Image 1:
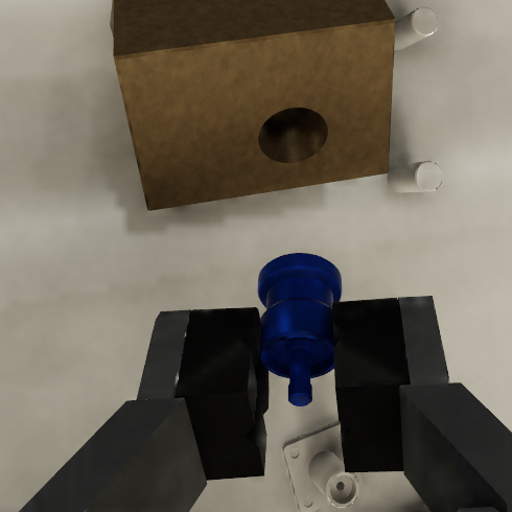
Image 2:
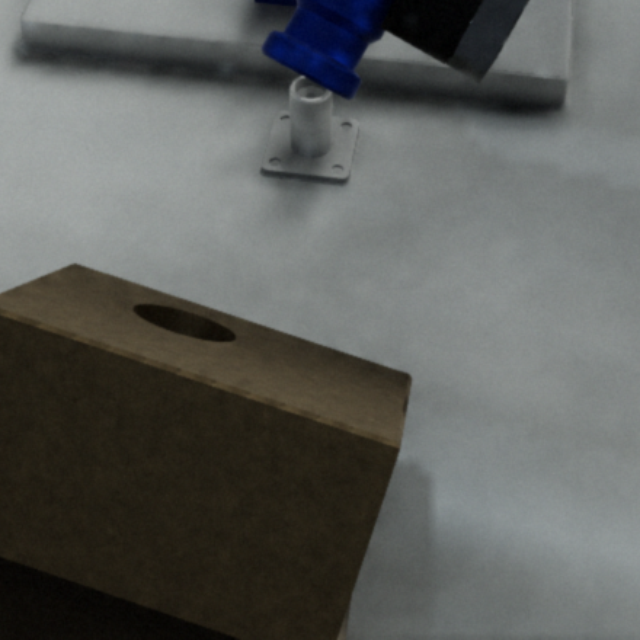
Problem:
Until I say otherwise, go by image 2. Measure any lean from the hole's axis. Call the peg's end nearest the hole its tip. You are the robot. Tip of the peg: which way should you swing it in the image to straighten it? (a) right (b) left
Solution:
a
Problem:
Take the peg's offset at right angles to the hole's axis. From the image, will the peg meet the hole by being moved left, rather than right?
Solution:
Yes
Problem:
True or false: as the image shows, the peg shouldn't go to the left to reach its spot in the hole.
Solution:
False
